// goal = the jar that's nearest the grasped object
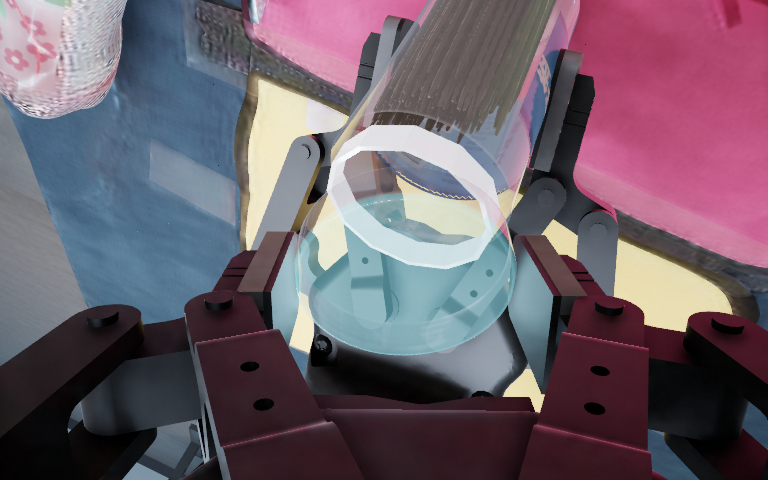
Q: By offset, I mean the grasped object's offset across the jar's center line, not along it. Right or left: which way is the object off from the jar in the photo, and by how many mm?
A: Right, 4 mm
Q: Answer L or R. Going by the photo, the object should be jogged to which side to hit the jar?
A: L
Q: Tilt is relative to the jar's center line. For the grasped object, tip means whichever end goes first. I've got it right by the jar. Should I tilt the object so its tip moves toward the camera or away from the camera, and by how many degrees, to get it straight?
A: Tip toward the camera, 17°
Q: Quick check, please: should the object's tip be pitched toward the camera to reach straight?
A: Yes
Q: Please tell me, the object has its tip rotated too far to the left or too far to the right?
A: Too far to the left.
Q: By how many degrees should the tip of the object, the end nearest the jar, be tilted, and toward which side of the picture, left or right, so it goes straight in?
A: 17° to the right
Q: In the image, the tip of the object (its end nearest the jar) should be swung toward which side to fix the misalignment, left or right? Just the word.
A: right
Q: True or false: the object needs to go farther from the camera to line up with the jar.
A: True
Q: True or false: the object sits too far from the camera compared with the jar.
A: False
